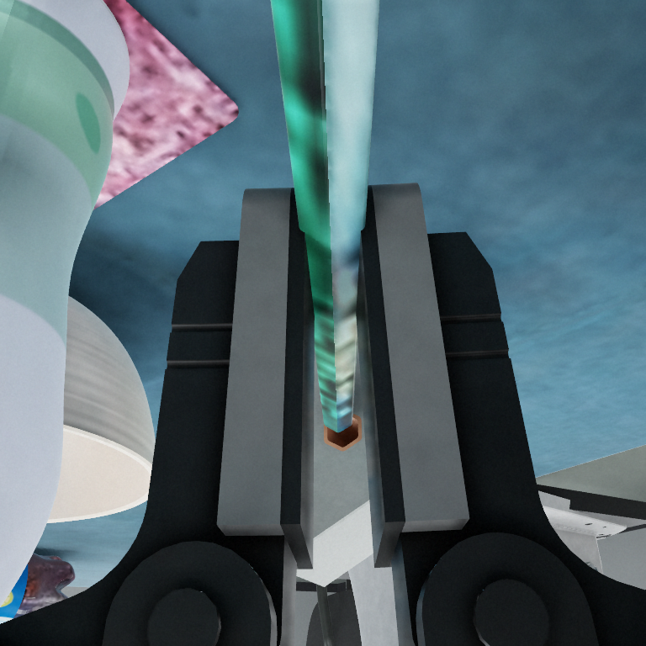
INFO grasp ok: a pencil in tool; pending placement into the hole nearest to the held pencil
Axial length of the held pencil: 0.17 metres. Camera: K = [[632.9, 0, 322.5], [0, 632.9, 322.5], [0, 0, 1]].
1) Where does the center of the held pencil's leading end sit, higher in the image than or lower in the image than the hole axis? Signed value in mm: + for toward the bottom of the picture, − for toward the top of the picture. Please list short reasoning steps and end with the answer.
Leading end at (338, 417), hole at (342, 429)
Gap along the axis ≈ 3.4 mm
Pushed straight in, it lands at (341, 422)
Its miss has a component of 8.0 px toward the top of the picture
Scale that way ≈ 3.96 px/mm
Offset = 8.0 / 3.96 = 2.0 mm
Answer: -2.0

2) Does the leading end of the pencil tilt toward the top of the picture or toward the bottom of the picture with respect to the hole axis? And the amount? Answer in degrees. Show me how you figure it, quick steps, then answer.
Leading end at (338, 417)
50 mm back along its center line: (335, 348)
If it were straight, that would be at (261, 318)
The difference has a component of 33.6 px toward the bottom of the picture
At about 5.27 px/mm, that's 33.6 / 5.27 = 6.4 mm
Its tail end leans asin(6.4 / 50) = 7° that way, so its leading end points toward the top of the picture
Answer: 7 deg up

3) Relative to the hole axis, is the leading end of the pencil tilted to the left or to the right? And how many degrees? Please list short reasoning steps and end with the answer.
Leading end at (338, 417)
50 mm back along its center line: (335, 348)
If it were straight, that would be at (261, 318)
The difference has a component of 71.9 px to the right
At about 5.72 px/mm, that's 71.9 / 5.72 = 12.6 mm
Its tail end leans asin(12.6 / 50) = 15° that way, so its leading end points to the left
Answer: 15 deg left

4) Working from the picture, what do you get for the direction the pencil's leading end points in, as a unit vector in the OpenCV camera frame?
[0.03, 0.37, 0.93]

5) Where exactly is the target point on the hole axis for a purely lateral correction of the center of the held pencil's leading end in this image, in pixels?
(338, 425)
